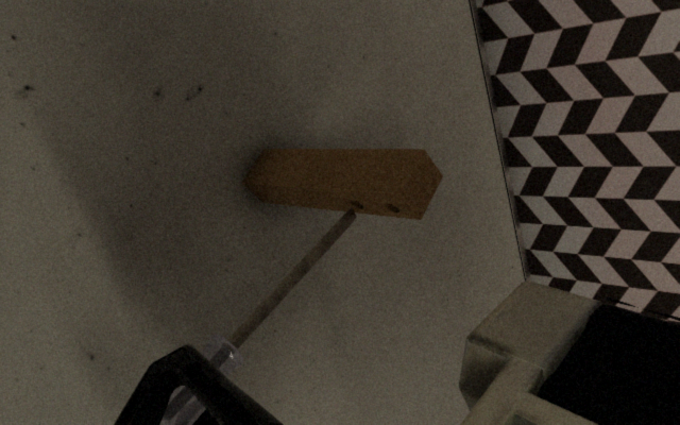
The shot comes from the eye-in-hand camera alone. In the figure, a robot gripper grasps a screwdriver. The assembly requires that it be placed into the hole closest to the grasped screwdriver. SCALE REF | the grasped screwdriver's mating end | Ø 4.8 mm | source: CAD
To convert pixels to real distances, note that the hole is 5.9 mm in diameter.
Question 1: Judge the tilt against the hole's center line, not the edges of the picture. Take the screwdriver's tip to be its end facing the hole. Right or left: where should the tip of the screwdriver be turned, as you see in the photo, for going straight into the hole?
left

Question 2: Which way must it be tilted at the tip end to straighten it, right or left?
left

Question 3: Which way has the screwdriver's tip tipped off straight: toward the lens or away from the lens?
Away from the lens, by 11°.

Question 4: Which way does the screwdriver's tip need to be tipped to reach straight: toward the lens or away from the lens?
Toward the lens, by 11°.

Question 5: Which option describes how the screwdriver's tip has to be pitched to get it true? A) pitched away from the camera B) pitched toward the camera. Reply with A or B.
B
